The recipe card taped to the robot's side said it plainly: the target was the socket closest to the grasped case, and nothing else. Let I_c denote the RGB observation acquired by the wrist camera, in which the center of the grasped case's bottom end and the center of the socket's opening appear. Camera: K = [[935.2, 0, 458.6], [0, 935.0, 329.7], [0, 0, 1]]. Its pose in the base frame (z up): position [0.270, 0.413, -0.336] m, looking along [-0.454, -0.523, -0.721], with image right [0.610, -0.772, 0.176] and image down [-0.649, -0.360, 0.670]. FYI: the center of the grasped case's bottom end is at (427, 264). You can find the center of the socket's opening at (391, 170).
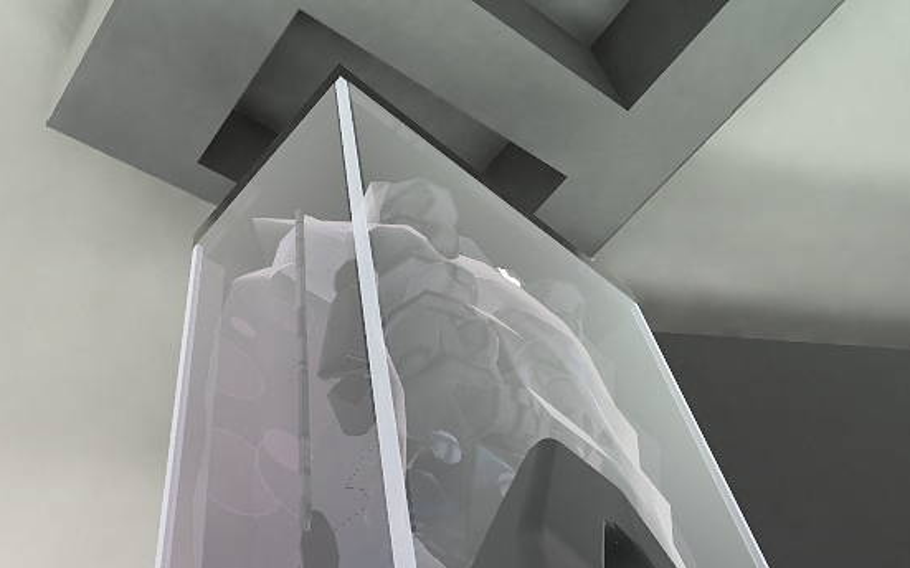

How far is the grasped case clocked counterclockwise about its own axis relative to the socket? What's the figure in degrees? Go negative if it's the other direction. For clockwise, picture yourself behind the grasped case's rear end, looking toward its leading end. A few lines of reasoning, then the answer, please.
Across its leading end, its midline runs from (358, 332) to (501, 189)
Matched to the socket, that would run from (366, 336) to (493, 184)
So it's rolled about 6° clockwise
=> -6
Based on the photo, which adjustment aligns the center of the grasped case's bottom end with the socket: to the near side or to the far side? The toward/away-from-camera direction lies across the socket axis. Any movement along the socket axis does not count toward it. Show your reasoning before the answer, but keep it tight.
Leading end at (427, 264), socket at (391, 170)
Gap along the axis ≈ 57.8 mm
Pushed straight in, it lands at (393, 125)
Its miss has a component of 43.2 px to the near side
Scale that way ≈ 3.29 px/mm
Offset = 43.2 / 3.29 = 13.1 mm
=> far side
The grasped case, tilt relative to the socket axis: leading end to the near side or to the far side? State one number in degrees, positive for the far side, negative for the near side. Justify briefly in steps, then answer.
Leading end at (427, 264)
50 mm back along its center line: (463, 427)
If it were straight, that would be at (470, 440)
The difference has a component of 13.6 px to the near side
At about 3.72 px/mm, that's 13.6 / 3.72 = 3.7 mm
Its rear end leans asin(3.7 / 50) = 4° that way, so its leading end points to the far side
=> 4
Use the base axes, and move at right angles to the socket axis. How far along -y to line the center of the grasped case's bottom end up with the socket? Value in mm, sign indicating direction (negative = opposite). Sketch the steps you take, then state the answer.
Move right ≈ -3.2 mm, along [0.73, -0.68, 0.00]
Move to the far side ≈ 13.2 mm, along [-0.68, -0.73, 0.00]
y: -3.2 × -0.68 + 13.2 × -0.73 = -7.5 mm
=> 7.5
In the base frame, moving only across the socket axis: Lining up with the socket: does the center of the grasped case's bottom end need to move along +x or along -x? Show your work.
Move right ≈ -3.2 mm, along [0.73, -0.68, 0.00]
Move to the far side ≈ 13.2 mm, along [-0.68, -0.73, 0.00]
x: -3.2 × 0.73 + 13.2 × -0.68 = -11.3 mm
=> -x
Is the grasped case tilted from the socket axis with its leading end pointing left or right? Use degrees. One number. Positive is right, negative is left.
1
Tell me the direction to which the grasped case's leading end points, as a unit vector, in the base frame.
[-0.04, -0.06, -1.00]
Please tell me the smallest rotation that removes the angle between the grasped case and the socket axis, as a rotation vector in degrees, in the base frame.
[4, -2, 0]
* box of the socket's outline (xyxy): [196, 8, 567, 293]
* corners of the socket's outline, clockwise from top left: (298, 8), (567, 176), (461, 293), (196, 162)
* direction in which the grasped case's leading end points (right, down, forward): [-0.15, -0.62, 0.77]
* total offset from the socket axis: 13.5 mm
